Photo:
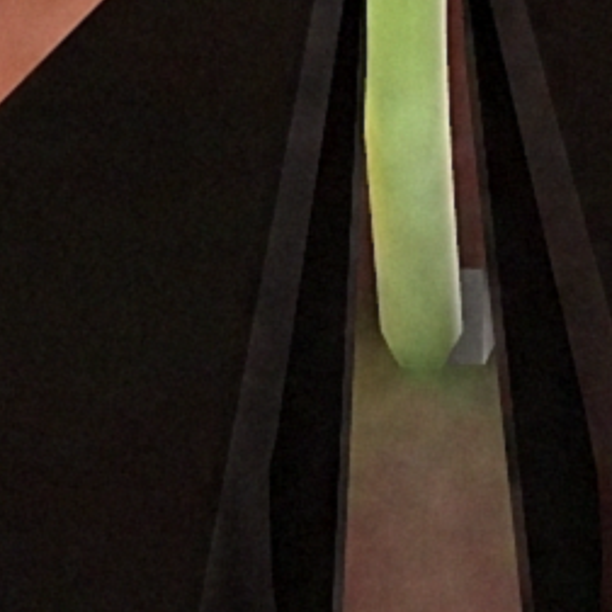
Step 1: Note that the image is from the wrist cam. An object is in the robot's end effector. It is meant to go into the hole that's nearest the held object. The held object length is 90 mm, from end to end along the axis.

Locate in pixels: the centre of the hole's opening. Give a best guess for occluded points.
[454, 314]
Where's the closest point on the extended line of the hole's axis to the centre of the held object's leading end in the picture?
[454, 313]
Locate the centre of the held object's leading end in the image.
[421, 331]
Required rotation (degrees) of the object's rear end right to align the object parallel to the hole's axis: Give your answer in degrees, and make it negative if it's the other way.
0
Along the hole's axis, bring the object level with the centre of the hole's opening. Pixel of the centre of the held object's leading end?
[421, 332]
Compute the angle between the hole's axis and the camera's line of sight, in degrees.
29
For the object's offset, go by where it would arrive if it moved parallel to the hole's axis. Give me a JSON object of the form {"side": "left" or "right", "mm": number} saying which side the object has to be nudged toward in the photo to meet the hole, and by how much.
{"side": "right", "mm": 3.3}
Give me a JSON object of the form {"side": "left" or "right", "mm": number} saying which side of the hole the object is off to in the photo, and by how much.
{"side": "left", "mm": 3.3}
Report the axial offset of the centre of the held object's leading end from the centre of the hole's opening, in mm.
0.2
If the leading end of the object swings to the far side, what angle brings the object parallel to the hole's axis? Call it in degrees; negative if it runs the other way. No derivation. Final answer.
-1
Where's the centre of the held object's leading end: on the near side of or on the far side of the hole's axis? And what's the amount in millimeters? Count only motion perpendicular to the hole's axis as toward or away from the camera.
1.6 mm to the near side
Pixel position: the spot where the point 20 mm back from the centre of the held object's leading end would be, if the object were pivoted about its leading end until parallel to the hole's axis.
[416, 207]
